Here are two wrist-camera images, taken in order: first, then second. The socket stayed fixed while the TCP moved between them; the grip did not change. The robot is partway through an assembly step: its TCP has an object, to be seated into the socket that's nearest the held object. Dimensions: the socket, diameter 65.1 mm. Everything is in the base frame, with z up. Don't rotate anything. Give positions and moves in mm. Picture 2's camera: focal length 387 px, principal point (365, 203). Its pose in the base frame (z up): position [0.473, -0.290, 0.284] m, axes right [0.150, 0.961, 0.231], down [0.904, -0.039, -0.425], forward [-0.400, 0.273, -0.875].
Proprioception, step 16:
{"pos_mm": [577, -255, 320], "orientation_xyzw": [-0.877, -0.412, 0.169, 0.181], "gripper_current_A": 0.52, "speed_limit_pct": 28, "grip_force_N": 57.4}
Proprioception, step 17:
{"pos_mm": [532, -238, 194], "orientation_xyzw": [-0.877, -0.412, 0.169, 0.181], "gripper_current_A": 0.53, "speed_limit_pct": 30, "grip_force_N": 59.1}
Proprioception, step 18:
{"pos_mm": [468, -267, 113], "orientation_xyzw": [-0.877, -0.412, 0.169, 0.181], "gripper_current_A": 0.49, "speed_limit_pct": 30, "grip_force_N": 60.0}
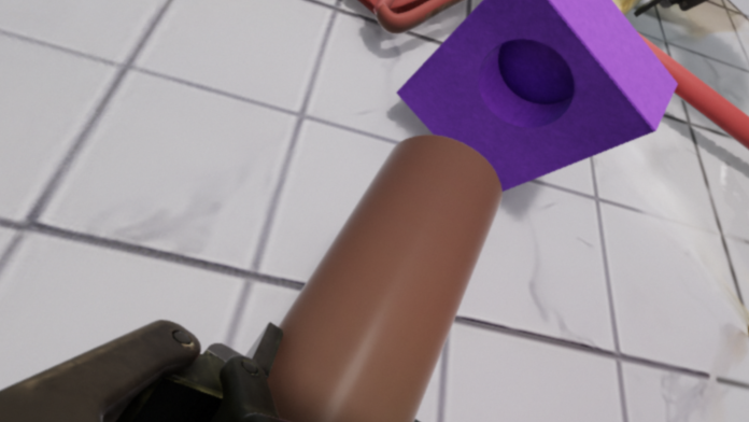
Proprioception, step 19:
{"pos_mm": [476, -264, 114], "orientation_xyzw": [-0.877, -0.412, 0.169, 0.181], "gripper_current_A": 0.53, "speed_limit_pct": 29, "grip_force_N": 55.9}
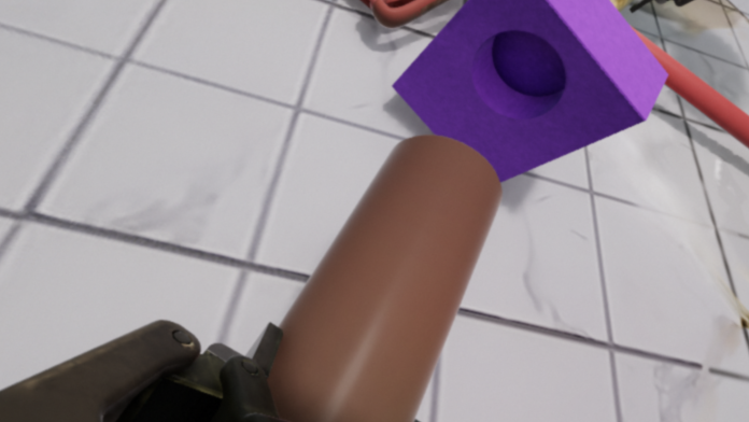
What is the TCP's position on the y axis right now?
-264
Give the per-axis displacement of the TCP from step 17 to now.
[-56, -26, -80]
